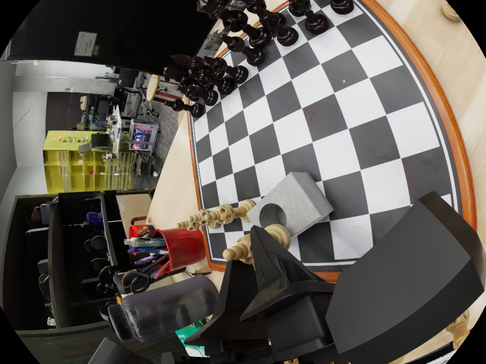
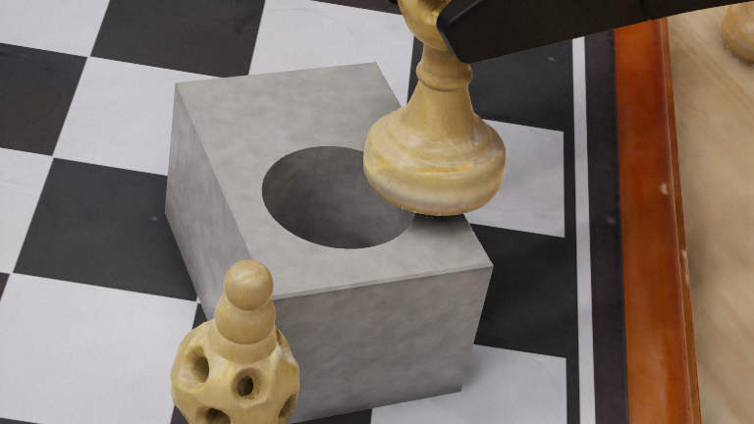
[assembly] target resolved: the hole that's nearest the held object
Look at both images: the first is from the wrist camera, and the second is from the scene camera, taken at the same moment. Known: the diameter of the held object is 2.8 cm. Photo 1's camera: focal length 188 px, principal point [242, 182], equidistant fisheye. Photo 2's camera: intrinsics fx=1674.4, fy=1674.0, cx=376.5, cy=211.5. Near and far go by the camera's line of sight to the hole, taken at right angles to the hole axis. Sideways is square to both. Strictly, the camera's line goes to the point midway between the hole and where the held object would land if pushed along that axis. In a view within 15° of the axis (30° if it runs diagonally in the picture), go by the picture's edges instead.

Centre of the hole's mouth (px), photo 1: [272, 219]
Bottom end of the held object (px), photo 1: [277, 239]
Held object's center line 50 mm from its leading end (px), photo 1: [243, 251]
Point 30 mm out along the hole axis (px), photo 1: [250, 226]
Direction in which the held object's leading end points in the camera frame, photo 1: [0.62, 0.08, 0.78]
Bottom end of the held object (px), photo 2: [432, 179]
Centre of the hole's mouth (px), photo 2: [339, 195]
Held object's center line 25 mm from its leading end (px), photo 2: [445, 69]
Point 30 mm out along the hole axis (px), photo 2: [360, 74]
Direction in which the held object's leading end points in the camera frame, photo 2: [-0.08, 0.83, 0.56]
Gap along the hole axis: 4 mm
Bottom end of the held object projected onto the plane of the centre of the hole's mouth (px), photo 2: [429, 193]
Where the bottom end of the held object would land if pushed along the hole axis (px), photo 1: [280, 238]
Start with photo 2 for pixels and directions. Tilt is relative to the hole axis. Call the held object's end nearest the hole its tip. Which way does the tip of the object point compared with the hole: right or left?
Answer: Right
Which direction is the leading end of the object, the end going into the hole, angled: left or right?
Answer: right
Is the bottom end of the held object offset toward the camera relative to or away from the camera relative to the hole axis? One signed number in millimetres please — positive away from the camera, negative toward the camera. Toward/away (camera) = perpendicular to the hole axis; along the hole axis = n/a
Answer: +6
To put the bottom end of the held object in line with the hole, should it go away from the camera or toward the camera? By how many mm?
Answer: Toward, 6 mm
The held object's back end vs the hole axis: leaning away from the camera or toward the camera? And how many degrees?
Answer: Away, 7 degrees
